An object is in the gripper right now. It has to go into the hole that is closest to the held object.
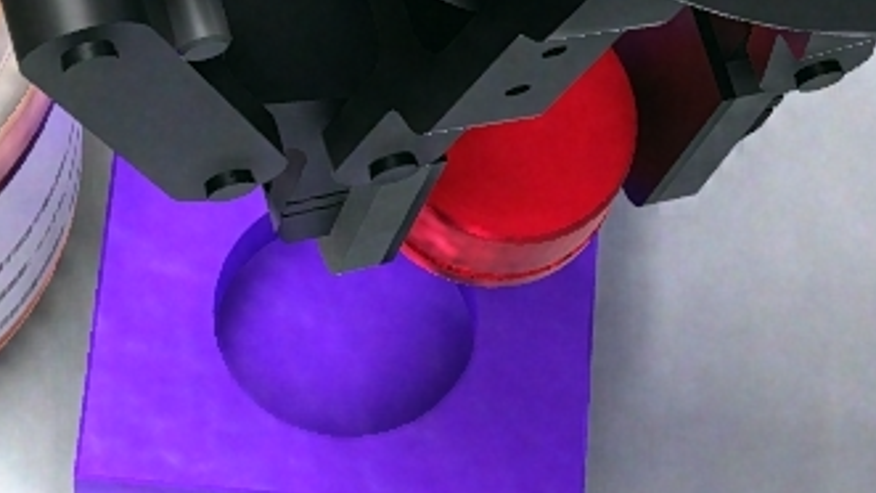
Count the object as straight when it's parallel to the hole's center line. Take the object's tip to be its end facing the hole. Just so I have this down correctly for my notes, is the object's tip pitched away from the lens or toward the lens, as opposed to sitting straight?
Away

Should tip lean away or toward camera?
toward

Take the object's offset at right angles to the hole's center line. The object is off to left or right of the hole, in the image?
Right

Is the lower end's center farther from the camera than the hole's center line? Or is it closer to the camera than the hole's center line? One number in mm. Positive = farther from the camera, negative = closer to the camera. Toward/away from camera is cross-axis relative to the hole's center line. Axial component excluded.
3.3

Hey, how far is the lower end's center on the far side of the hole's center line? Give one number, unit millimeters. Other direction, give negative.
3.3

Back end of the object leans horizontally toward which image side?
Right

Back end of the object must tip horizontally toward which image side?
Left
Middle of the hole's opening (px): (345, 310)
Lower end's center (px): (484, 158)
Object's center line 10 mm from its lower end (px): (502, 128)
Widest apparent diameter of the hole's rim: 266 px
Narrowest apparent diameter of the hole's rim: 246 px
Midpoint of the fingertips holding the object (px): (495, 134)
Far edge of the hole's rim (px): (360, 190)
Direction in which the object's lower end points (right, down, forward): [-0.12, 0.35, 0.93]
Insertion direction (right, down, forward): [0.00, 0.48, 0.88]
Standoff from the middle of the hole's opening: 37.1 mm
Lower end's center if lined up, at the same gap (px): (356, 170)
